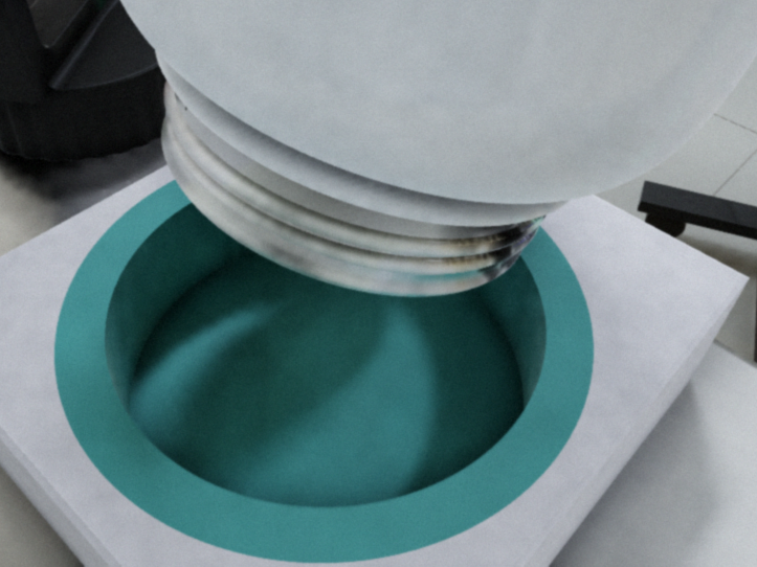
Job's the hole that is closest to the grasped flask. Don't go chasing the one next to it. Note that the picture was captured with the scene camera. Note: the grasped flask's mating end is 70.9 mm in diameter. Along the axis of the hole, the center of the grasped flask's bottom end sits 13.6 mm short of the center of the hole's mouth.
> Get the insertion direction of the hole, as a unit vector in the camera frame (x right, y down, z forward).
[-0.03, 0.69, 0.72]

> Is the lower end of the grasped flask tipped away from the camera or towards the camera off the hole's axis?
towards

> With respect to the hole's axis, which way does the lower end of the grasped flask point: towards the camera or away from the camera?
towards

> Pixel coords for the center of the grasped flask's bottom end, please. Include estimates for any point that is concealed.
[350, 173]

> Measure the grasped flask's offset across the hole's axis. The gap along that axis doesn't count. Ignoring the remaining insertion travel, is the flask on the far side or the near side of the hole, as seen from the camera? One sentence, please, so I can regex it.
It is on the far side.

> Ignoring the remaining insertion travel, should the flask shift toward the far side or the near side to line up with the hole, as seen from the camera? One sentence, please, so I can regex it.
It should shift toward the near side.

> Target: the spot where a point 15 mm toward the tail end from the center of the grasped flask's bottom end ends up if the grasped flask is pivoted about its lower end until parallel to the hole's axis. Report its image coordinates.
[351, 98]

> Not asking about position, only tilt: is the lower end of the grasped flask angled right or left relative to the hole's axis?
left

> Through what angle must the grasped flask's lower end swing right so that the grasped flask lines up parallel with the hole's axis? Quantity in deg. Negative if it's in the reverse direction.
+16

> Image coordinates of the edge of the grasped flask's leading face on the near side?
[359, 295]

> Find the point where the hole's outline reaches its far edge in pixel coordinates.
[331, 166]

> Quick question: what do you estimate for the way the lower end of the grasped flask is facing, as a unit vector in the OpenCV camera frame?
[-0.30, 0.75, 0.59]

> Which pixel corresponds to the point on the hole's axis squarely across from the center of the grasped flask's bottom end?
[328, 246]

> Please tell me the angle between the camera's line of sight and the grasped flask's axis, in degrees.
60

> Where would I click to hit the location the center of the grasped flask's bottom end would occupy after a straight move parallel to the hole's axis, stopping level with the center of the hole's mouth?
[349, 231]

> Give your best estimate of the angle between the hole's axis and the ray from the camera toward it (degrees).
41

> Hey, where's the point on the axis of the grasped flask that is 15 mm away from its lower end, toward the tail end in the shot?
[377, 95]

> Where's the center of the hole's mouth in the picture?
[328, 303]

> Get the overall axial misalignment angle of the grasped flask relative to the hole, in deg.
18
